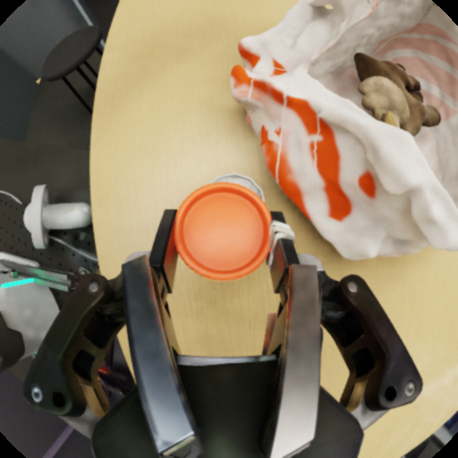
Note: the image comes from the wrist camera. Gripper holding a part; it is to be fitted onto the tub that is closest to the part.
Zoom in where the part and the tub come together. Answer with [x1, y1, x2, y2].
[120, 130, 300, 310]
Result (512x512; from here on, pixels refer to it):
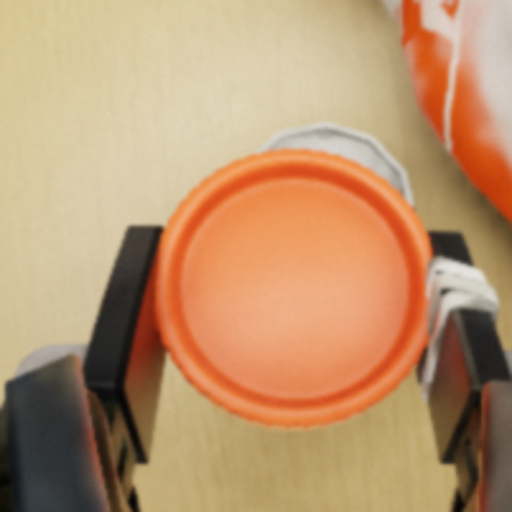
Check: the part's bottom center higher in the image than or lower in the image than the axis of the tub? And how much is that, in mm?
18.7 mm lower
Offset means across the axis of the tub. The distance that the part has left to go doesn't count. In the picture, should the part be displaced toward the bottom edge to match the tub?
No
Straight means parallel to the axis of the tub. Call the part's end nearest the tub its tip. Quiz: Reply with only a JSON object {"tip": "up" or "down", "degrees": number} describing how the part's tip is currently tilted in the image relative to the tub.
{"tip": "down", "degrees": 13.8}
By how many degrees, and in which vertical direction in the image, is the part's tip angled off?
13.8° down
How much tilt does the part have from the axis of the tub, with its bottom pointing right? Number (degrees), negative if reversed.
-2.2
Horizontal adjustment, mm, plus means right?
6.4 mm
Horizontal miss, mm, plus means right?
-6.4 mm
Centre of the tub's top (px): (322, 213)
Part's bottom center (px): (294, 292)
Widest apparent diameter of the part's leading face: 273 px
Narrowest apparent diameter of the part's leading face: 263 px
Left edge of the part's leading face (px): (157, 290)
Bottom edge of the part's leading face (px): (295, 431)
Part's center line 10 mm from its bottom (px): (296, 278)
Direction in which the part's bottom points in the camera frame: [-0.05, 0.25, 0.97]
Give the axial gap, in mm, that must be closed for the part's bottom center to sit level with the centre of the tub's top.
Can't tell exactly from nearly end-on: probably 17 to 33 mm. A side view would help.
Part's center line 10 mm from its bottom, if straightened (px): (294, 292)
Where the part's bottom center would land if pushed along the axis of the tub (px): (296, 291)
